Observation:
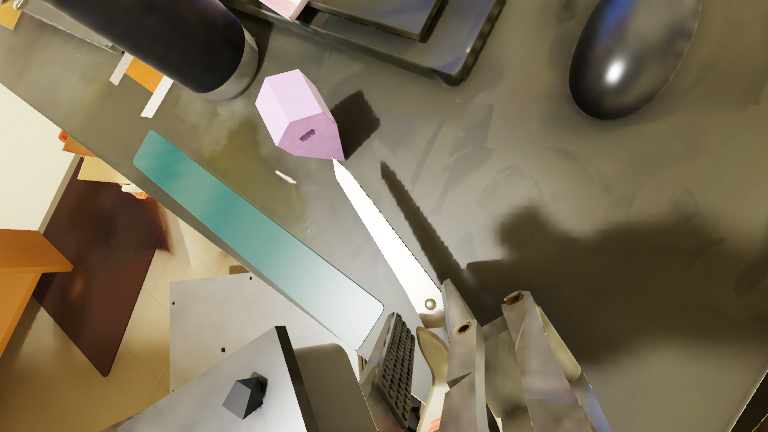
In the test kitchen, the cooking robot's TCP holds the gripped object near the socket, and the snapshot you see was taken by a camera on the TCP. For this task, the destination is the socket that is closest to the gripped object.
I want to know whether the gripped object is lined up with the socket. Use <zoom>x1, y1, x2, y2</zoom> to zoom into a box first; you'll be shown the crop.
<zoom>260, 90, 380, 210</zoom>
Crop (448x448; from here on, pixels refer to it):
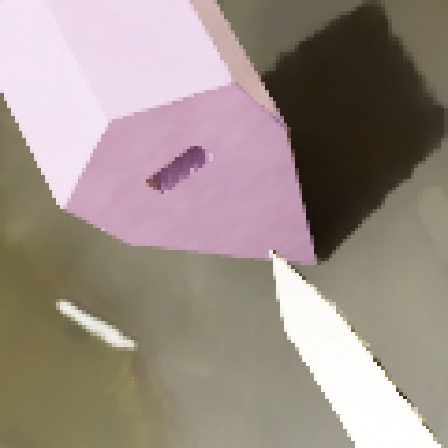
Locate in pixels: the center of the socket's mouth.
x=179, y=169
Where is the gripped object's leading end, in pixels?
x=272, y=249
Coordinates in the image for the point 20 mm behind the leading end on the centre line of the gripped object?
x=329, y=348
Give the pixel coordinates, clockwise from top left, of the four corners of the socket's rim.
x=143, y=182, x=195, y=143, x=214, y=157, x=163, y=194
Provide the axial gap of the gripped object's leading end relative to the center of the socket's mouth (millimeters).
23
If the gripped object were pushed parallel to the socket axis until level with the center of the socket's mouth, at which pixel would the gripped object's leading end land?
x=216, y=147
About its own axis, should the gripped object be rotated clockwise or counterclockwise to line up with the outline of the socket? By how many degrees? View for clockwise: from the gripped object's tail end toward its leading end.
Unclear from this view: probably between 19° clockwise and 13° counterclockwise. I'd look again from closer, or from another side.
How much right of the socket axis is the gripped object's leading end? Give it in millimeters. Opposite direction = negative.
8
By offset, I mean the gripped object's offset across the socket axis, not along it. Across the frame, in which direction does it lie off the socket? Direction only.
right
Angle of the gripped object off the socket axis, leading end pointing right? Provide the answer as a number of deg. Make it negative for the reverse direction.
-1
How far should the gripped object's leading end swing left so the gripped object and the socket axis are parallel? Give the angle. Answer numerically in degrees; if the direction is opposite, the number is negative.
-1
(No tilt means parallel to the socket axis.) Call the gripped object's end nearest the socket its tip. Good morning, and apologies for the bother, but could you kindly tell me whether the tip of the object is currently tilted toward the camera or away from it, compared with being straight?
Toward
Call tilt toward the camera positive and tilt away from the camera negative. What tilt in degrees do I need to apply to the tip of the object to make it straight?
-7°
